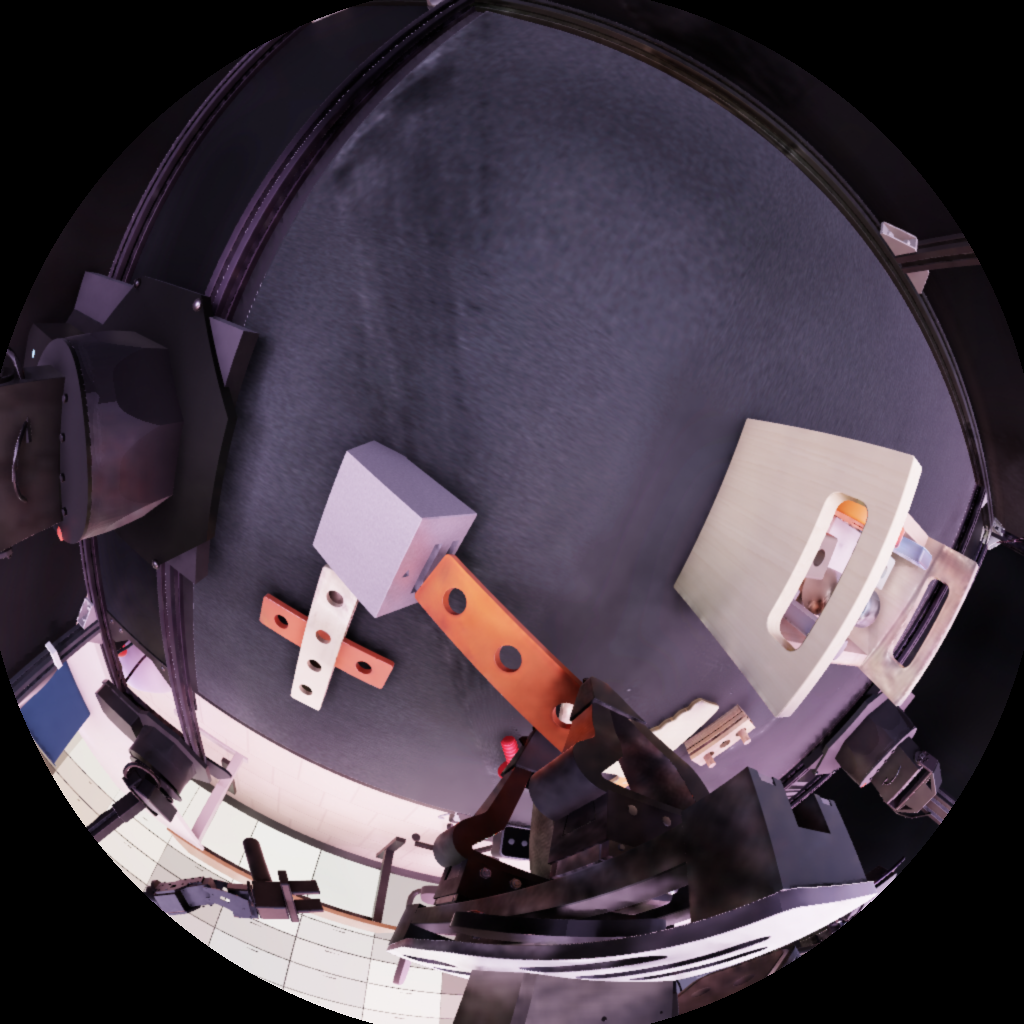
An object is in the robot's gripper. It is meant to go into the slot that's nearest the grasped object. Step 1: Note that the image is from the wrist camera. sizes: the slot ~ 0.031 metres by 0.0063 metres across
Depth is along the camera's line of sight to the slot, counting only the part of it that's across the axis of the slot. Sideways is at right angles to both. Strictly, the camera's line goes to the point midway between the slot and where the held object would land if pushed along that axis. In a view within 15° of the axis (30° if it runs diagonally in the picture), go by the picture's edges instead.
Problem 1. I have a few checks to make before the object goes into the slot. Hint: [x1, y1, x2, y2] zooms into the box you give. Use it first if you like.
[300, 490, 590, 780]
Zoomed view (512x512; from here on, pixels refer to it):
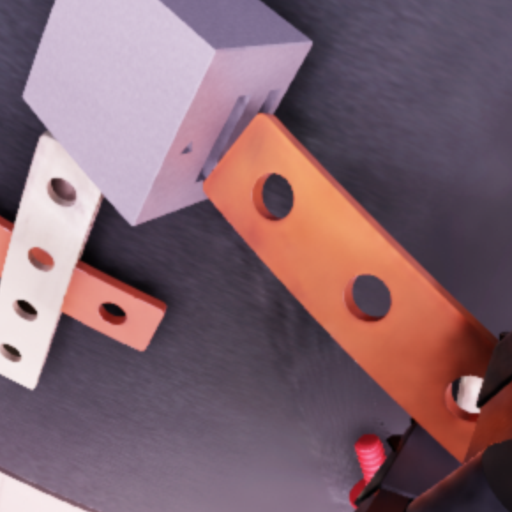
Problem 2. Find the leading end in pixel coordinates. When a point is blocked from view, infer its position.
(233, 149)
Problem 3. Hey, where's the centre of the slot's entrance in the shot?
(222, 139)
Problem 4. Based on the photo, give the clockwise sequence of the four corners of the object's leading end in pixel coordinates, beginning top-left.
(259, 109), (269, 110), (210, 185), (199, 186)
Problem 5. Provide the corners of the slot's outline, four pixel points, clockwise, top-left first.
(238, 96), (252, 93), (208, 178), (194, 183)
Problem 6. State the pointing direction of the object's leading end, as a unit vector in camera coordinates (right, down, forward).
[-0.69, -0.63, 0.36]
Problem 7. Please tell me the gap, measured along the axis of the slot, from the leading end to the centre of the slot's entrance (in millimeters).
4 mm
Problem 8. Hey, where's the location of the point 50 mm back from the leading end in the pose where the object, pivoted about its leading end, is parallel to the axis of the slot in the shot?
(372, 269)
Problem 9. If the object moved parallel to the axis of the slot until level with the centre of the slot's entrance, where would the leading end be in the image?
(222, 139)
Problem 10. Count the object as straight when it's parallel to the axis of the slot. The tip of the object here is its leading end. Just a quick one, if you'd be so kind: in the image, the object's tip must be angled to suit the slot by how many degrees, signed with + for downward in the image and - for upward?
+6°
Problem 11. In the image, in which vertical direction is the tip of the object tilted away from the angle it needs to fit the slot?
Up
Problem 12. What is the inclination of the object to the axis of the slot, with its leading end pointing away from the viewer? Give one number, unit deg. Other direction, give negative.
0
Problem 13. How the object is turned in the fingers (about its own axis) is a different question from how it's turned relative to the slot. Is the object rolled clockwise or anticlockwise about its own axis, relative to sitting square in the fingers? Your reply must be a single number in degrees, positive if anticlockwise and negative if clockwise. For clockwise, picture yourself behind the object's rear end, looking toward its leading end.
-10
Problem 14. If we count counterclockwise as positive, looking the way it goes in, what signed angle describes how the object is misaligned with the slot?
-9°
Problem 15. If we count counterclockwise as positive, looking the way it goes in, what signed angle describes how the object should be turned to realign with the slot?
9°
